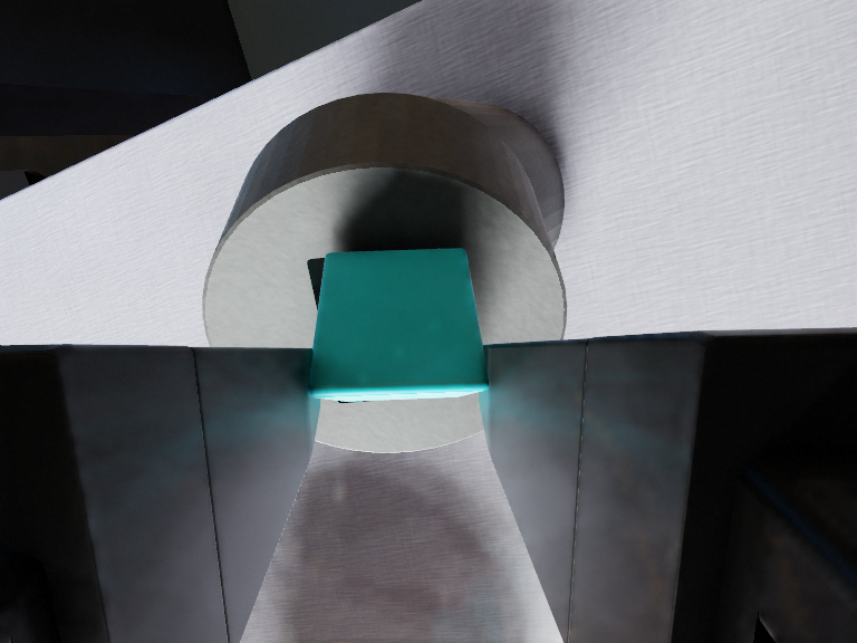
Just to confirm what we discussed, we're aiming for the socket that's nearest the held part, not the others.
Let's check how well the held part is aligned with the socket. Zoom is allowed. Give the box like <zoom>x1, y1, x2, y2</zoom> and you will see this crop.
<zoom>150, 130, 560, 540</zoom>
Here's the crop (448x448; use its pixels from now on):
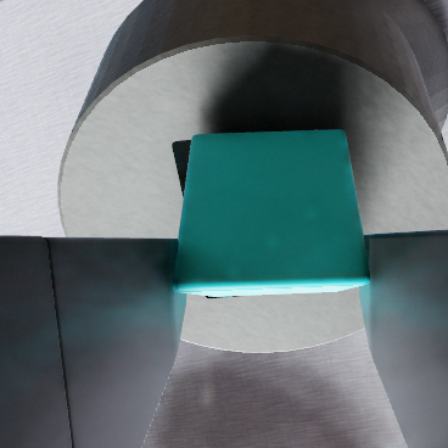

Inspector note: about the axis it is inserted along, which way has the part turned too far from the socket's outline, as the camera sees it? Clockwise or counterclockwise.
clockwise

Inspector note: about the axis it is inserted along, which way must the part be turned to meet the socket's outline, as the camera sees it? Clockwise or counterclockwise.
counterclockwise

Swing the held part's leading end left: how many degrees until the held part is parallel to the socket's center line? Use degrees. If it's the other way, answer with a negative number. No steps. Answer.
-1

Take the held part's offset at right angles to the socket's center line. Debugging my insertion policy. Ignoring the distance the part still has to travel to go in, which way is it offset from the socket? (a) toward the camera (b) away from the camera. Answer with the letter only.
a

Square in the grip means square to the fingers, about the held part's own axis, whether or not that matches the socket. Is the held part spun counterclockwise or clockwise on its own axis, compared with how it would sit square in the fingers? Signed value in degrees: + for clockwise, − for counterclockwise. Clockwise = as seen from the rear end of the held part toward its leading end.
-1
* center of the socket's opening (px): [258, 221]
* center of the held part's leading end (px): [272, 216]
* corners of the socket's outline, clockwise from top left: [170, 141], [322, 129], [333, 289], [205, 298]
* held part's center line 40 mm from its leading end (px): [276, 372]
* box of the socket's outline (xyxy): [170, 129, 333, 298]
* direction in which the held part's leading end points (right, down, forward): [-0.05, -0.62, 0.79]
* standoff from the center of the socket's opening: 3 mm
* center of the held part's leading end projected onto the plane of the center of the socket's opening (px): [272, 206]
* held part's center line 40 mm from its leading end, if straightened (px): [271, 370]
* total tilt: 1 degree
